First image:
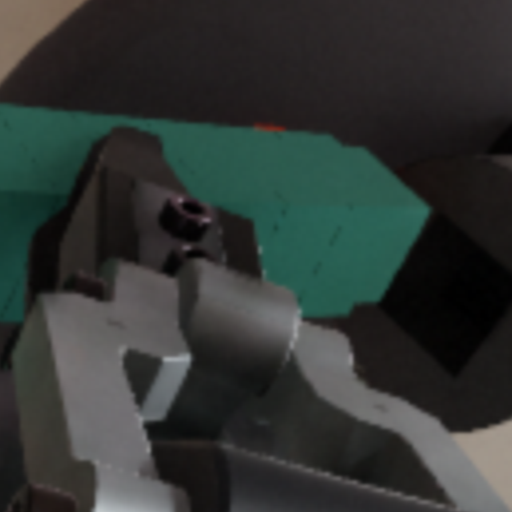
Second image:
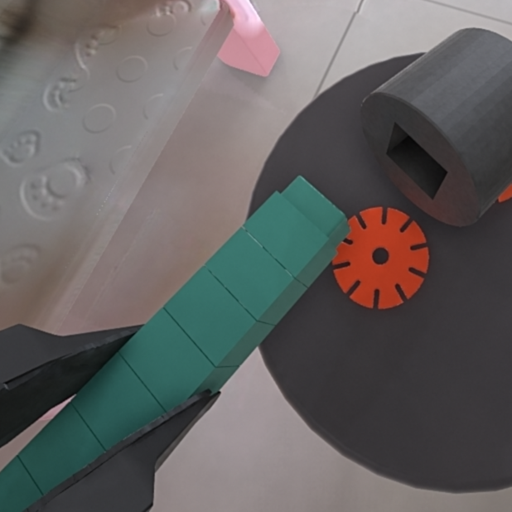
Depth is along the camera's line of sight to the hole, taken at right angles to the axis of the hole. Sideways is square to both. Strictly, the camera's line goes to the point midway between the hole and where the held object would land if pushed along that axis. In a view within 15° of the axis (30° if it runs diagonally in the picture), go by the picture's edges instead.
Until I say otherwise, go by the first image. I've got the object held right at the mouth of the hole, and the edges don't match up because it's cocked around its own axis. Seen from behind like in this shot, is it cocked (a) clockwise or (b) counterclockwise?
b
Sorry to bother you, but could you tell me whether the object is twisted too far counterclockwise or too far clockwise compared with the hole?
Counterclockwise
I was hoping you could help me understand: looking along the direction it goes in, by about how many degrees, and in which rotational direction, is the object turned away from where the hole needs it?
3° counterclockwise
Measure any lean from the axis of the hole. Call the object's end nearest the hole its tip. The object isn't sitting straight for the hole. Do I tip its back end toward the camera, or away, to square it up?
Toward
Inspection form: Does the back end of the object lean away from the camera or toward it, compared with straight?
The back end leans 11° away from the camera.
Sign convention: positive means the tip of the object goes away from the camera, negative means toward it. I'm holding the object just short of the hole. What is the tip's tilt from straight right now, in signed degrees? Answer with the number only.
-11
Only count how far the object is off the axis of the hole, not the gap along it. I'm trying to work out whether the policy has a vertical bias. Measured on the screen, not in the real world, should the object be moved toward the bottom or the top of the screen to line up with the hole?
Bottom
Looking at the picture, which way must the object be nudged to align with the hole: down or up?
Down
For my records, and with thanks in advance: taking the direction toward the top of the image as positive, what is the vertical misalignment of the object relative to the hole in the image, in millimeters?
+13 mm
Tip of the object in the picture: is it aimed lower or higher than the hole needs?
lower
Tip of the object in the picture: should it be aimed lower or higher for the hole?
higher
